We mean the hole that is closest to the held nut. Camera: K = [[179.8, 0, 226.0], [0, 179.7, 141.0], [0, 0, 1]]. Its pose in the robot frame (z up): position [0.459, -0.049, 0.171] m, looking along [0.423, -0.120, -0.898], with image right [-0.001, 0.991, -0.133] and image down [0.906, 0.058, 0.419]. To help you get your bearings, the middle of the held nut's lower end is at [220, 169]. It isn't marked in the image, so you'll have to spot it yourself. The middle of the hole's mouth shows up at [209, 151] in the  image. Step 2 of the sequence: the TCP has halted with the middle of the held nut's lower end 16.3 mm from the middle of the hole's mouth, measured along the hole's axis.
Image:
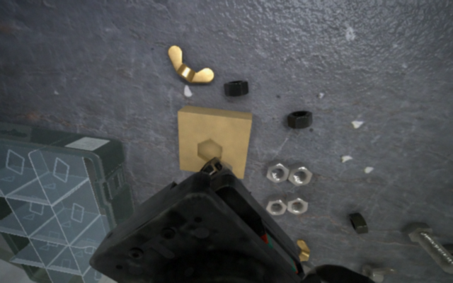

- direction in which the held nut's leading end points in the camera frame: [0.18, -0.53, 0.83]
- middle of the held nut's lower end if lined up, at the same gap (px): [205, 159]
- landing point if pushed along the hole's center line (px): [223, 160]
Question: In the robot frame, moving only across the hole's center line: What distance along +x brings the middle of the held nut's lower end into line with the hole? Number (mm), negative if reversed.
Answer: -10.6
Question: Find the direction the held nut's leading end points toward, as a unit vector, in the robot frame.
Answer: [-0.13, 0.05, -0.99]
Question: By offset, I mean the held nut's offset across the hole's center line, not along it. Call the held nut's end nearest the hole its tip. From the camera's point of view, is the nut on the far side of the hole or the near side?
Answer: The far side
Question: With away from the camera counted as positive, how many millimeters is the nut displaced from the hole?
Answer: 5.2 mm
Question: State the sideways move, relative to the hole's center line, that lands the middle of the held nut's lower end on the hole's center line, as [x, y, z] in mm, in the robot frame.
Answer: [-10.6, -14.9, 0.0]
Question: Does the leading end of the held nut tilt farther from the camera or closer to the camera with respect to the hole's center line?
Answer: closer
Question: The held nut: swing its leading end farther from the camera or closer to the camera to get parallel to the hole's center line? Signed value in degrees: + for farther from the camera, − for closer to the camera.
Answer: +8
